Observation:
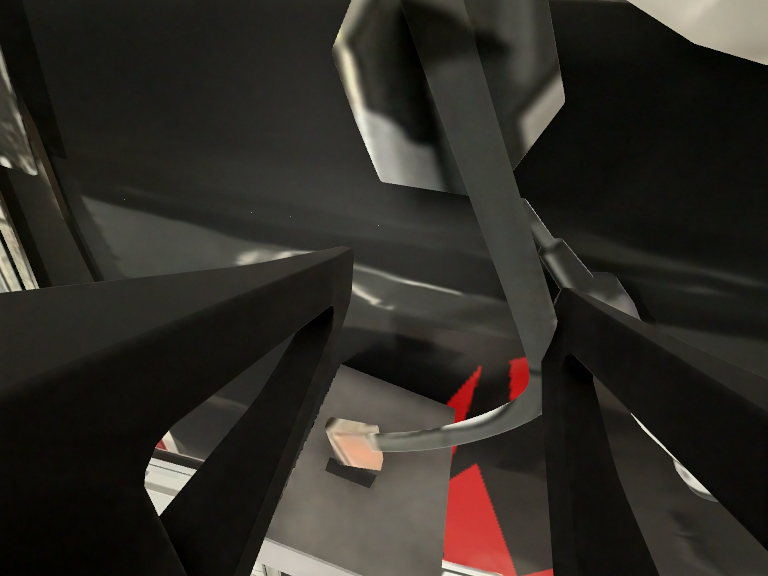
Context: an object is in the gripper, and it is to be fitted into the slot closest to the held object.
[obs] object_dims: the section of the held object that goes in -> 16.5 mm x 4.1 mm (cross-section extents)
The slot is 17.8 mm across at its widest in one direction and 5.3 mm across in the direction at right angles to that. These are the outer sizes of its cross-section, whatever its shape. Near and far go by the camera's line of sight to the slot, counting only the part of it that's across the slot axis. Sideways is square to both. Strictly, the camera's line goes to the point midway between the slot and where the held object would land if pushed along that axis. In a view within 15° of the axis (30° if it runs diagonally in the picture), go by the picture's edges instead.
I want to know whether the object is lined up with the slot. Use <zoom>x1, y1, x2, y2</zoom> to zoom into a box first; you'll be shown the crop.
<zoom>300, 360, 490, 550</zoom>
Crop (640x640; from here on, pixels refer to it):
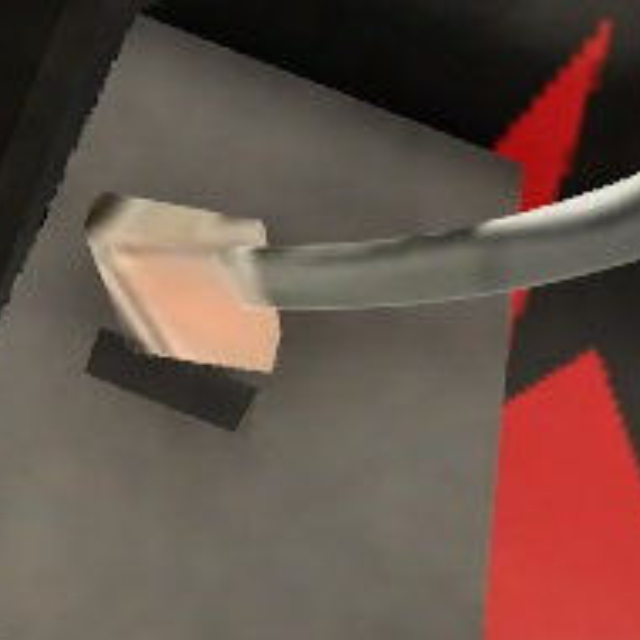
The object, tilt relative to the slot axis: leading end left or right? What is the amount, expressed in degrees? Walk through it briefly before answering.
Leading end at (193, 346)
30 mm back along its center line: (199, 149)
If it were straight, that would be at (281, 170)
The difference has a component of 82.5 px left
At about 11.84 px/mm, that's 82.5 / 11.84 = 7.0 mm
Its back end leans asin(7.0 / 30) = 13° that way, so its leading end points right
=> right, 13°
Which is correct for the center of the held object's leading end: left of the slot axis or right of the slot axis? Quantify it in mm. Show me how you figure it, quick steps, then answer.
Leading end at (193, 346), slot at (172, 381)
Gap along the axis ≈ 8.2 mm
Pushed straight in, it lands at (173, 386)
Its miss has a component of 2.7 px right
Scale that way ≈ 9.92 px/mm
Offset = 2.7 / 9.92 = 0.3 mm
=> right, 0.3 mm
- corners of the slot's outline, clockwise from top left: (100, 326), (259, 389), (247, 438), (82, 373)
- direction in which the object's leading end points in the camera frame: [-0.06, 0.82, 0.57]
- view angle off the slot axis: 29°
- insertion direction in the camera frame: [-0.29, 0.76, 0.58]
